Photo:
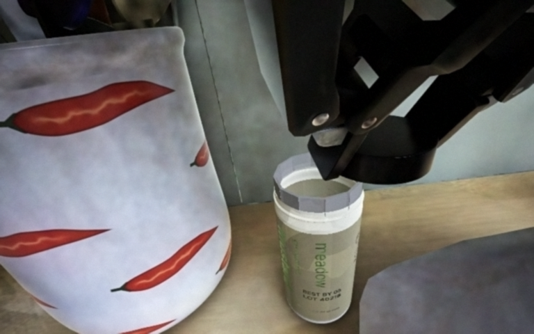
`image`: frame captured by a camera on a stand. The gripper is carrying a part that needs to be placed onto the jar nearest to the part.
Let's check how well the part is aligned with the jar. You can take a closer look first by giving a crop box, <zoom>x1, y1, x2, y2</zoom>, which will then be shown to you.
<zoom>214, 14, 534, 334</zoom>
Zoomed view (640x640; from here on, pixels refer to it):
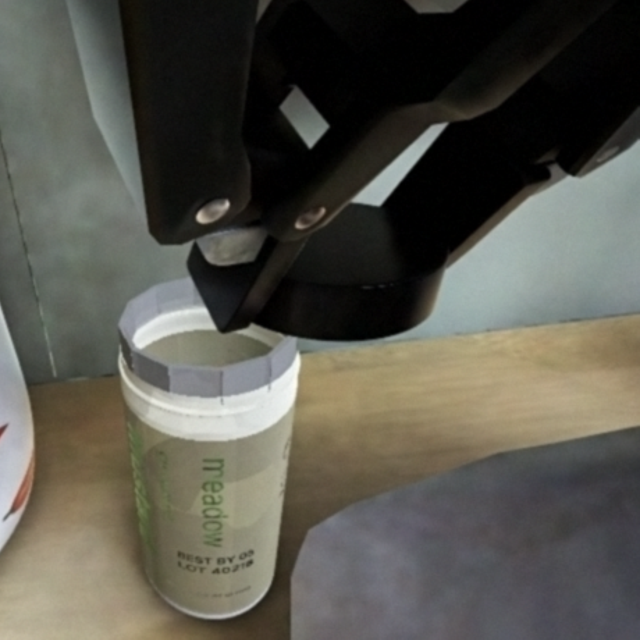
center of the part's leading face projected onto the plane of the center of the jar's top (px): (316, 297)
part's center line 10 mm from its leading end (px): (323, 247)
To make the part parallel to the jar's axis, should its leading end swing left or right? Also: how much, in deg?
right, 1 deg
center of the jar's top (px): (205, 316)
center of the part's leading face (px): (318, 283)
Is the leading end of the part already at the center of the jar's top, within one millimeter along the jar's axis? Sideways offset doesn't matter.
no
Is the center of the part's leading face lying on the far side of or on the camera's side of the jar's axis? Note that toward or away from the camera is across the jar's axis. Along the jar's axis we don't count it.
far side
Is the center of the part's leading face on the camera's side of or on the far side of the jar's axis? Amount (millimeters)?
far side, 11.4 mm
